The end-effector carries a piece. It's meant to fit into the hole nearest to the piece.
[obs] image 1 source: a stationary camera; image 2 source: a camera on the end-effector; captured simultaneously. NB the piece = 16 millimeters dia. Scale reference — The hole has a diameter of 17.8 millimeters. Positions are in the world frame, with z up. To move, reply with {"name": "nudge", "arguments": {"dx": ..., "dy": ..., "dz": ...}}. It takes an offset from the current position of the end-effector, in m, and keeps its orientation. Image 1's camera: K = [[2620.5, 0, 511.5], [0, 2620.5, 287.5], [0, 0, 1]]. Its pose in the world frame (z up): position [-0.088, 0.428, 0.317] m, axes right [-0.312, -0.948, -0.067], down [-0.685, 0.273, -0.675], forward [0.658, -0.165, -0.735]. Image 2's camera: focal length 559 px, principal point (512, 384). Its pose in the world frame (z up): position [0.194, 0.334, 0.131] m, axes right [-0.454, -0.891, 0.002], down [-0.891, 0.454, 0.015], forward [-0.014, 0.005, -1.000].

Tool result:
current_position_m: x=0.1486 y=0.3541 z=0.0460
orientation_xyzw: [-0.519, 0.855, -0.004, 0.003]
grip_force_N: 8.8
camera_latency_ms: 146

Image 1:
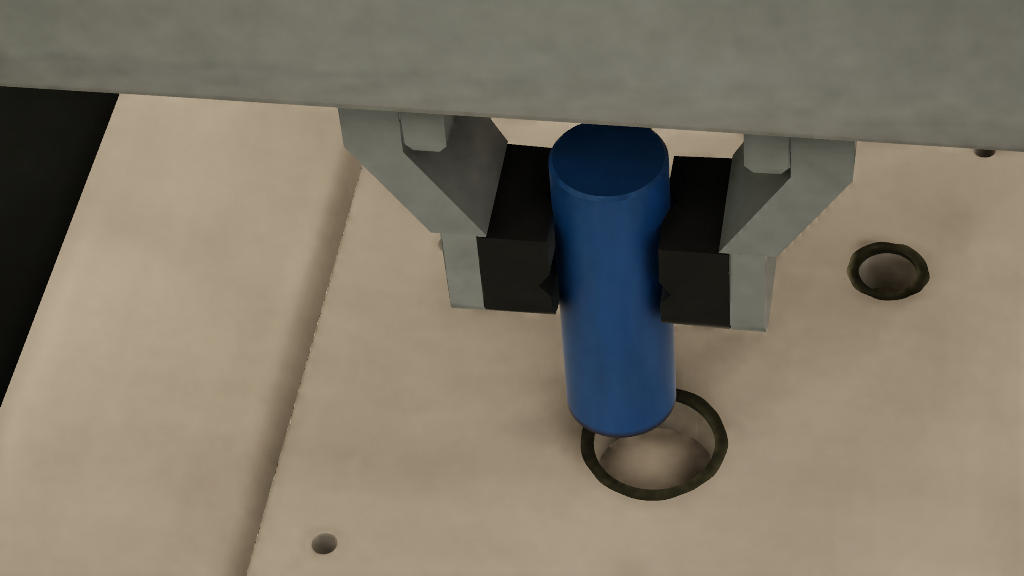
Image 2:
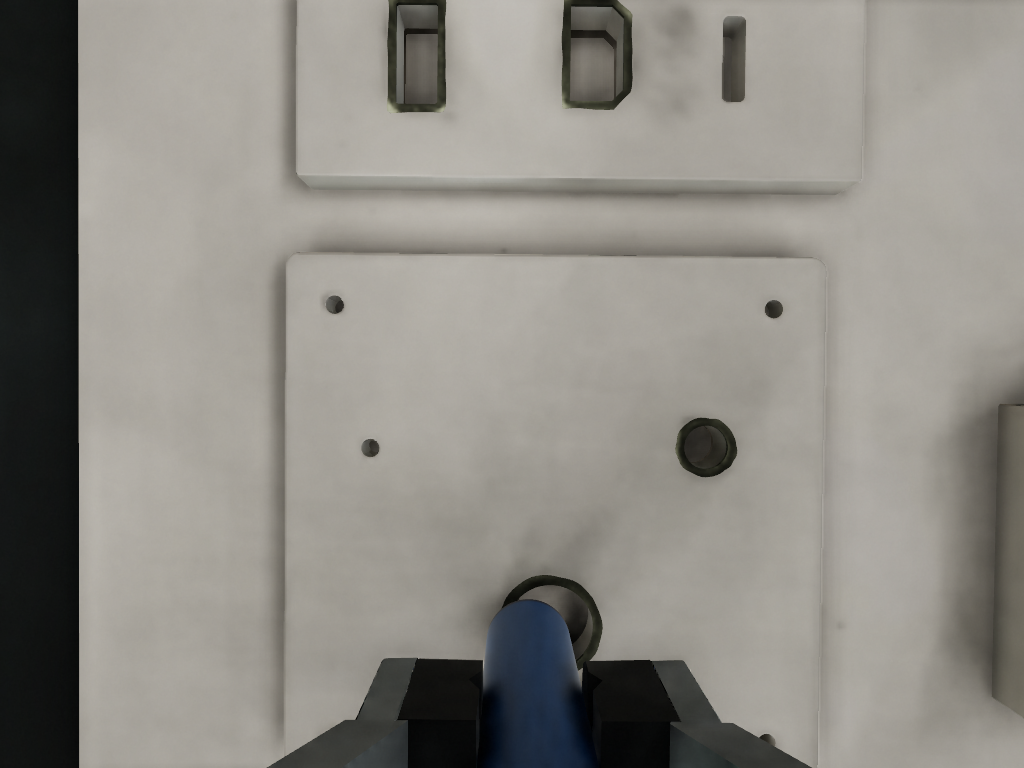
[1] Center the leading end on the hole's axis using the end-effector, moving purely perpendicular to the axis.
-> {"name": "nudge", "arguments": {"dx": -0.0034, "dy": -0.0036, "dz": 0.0000}}
